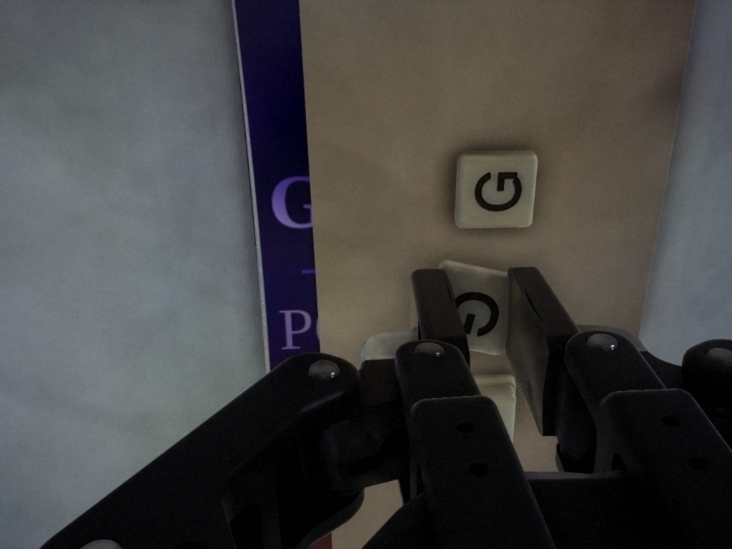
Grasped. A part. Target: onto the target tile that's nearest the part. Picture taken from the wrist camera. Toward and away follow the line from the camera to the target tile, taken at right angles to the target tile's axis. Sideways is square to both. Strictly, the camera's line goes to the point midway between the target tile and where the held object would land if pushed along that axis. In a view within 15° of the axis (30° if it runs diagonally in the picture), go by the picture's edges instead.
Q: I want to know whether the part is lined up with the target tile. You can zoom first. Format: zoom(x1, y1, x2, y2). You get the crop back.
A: zoom(250, 100, 580, 430)
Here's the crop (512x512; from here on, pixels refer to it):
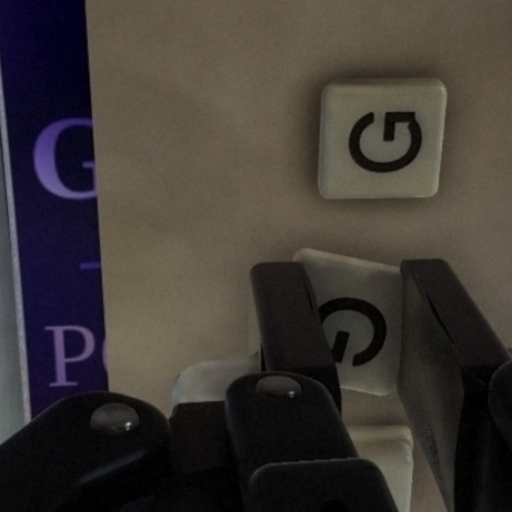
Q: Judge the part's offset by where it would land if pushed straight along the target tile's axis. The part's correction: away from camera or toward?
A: Toward the camera.
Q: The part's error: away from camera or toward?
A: Away from the camera.
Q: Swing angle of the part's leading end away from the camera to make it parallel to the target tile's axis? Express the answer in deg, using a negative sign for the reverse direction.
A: -9
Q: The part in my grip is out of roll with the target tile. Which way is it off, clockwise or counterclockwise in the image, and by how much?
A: Clockwise, by 14°.
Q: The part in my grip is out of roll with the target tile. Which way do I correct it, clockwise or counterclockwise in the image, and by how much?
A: Counterclockwise, by 14°.
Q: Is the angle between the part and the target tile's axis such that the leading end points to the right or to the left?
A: Left
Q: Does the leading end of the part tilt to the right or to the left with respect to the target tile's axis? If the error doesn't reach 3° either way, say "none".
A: Left
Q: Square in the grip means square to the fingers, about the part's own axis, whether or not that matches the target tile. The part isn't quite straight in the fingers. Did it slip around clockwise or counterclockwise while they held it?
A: It slipped around clockwise, 14 degrees.
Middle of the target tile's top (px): (383, 144)
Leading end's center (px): (341, 317)
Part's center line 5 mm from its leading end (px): (347, 328)
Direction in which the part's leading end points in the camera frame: [-0.03, -0.30, 0.95]
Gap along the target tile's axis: 18.9 mm
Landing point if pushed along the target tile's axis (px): (326, 261)
